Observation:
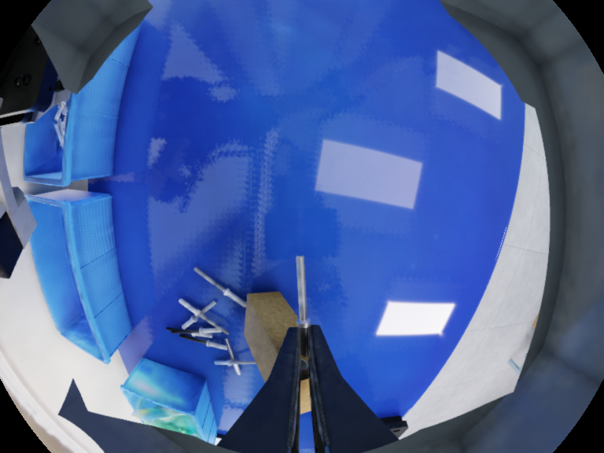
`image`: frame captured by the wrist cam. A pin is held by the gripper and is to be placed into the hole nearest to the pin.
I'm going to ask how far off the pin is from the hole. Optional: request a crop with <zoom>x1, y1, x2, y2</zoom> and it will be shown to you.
<zoom>240, 280, 360, 400</zoom>
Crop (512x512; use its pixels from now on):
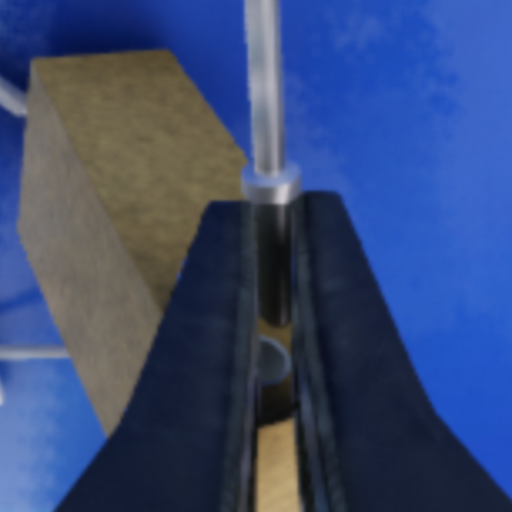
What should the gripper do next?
Tilt the pin's tail end 14.4° right and 5.4° towards the camera, pivoting on its leading end. Shift the pin 1 mm left and 3 mm away from the camera. Then push it straight in.
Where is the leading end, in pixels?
x=279, y=320
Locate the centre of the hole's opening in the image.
x=256, y=359
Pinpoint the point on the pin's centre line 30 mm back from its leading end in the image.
x=265, y=77
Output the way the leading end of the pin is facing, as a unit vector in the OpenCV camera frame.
[0.05, 0.99, 0.12]
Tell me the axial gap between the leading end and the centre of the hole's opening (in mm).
10 mm
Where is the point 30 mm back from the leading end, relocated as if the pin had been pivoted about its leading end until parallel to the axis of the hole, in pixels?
x=340, y=101
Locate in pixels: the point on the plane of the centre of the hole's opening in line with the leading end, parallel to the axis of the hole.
x=262, y=377
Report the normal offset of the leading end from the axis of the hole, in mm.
3 mm
